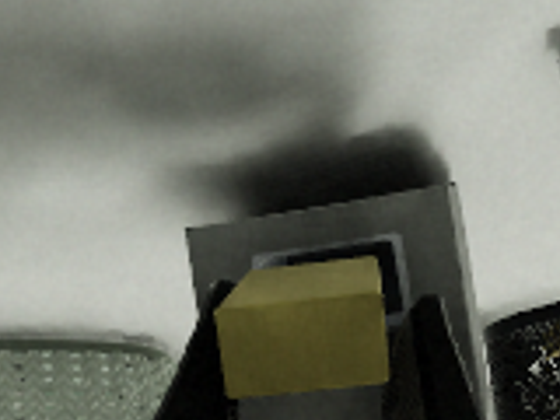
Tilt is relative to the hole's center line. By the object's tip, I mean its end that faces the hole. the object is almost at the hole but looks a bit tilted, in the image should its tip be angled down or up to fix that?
its tip should be angled down.
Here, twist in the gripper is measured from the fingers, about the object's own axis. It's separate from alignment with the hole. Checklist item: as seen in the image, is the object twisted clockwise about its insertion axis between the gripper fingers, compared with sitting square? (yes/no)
No
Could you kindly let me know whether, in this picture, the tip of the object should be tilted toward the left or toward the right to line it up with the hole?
The tip should be tilted toward the right.
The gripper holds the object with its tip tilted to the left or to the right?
The tip is tilted to the left.
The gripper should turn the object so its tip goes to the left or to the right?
So the tip goes to the right.
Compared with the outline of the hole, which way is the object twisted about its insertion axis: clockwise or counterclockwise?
It's twisted clockwise.
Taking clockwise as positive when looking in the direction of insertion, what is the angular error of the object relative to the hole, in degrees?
2.9°
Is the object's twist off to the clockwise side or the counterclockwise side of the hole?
clockwise
